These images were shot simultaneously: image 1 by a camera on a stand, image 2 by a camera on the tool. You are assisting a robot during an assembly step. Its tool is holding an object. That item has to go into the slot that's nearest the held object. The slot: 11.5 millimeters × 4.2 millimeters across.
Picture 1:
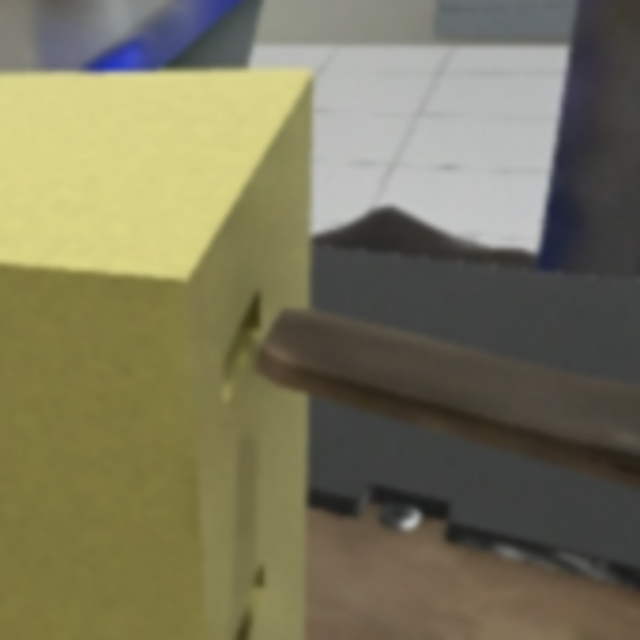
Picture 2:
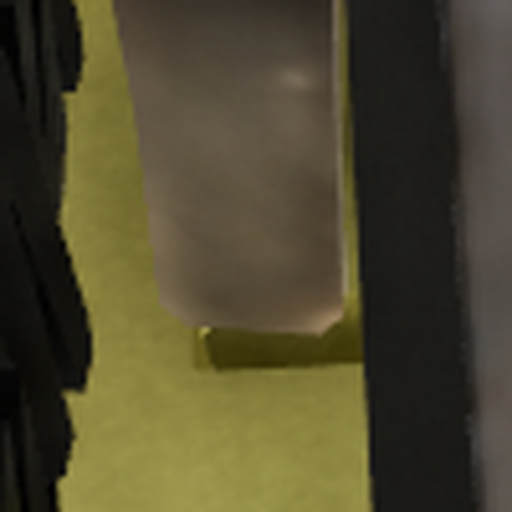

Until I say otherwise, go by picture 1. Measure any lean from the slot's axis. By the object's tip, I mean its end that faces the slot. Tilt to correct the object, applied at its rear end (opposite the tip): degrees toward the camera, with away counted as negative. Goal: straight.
2°
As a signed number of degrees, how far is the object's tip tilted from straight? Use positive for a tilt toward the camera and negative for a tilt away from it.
+2°
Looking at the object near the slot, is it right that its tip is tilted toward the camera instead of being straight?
Yes
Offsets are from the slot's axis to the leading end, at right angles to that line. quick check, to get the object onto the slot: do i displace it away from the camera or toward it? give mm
toward the camera, 2.1 mm
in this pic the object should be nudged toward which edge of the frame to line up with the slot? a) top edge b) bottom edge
b
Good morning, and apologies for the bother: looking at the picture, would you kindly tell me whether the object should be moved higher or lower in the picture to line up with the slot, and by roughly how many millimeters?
Lower, by 0.7 mm
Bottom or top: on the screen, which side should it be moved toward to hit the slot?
bottom
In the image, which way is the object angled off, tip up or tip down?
Tip up
